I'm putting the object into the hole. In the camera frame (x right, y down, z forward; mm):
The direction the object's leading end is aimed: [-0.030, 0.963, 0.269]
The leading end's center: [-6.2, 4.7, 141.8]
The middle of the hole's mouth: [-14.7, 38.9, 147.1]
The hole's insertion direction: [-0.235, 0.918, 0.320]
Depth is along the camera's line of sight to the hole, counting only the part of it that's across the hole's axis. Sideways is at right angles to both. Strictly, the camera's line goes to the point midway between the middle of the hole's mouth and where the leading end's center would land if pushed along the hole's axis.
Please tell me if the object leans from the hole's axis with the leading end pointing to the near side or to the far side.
Near side
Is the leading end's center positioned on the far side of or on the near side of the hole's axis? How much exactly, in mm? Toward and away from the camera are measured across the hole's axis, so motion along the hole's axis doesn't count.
Far side, 6.3 mm
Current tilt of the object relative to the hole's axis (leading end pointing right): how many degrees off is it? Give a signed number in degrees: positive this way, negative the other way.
12
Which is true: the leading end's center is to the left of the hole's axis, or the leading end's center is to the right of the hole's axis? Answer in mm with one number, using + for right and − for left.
0.0
